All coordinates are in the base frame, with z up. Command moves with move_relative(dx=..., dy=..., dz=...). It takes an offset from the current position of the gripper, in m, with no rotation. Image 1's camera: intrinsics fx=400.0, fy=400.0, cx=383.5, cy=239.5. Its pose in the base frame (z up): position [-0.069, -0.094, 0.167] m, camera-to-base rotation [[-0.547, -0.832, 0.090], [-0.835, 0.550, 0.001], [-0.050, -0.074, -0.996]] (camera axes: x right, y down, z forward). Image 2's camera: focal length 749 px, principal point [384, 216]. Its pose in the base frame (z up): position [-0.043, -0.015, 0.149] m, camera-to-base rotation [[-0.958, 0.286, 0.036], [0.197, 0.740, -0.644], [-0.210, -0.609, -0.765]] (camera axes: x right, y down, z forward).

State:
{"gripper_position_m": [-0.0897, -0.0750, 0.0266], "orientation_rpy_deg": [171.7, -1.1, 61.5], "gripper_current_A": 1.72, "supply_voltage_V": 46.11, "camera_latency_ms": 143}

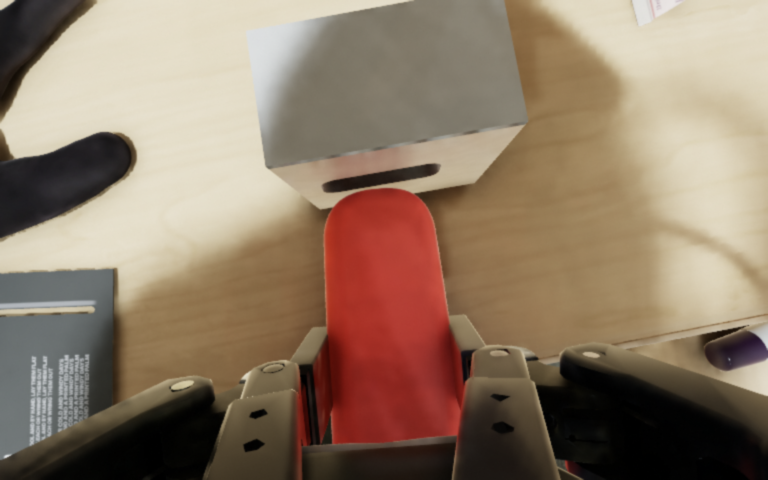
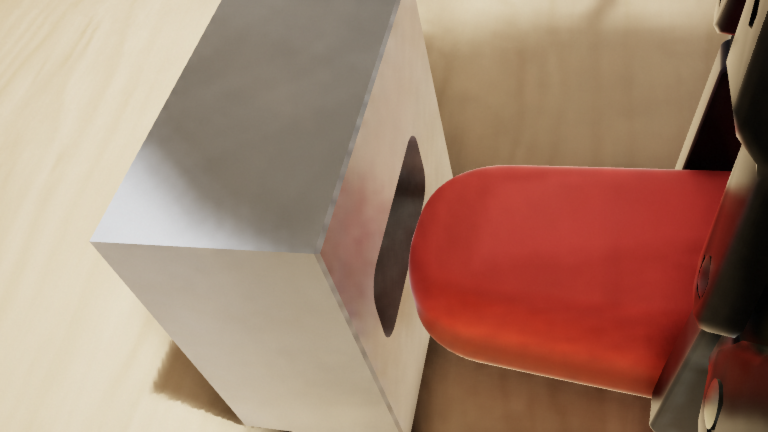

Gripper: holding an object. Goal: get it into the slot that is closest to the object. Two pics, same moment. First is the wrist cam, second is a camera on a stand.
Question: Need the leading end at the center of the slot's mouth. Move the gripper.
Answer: move_relative(dx=0.0022, dy=-0.0036, dz=0.0023)
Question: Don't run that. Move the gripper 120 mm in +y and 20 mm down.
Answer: move_relative(dx=0.0000, dy=0.1200, dz=-0.0200)
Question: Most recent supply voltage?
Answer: 46.11 V
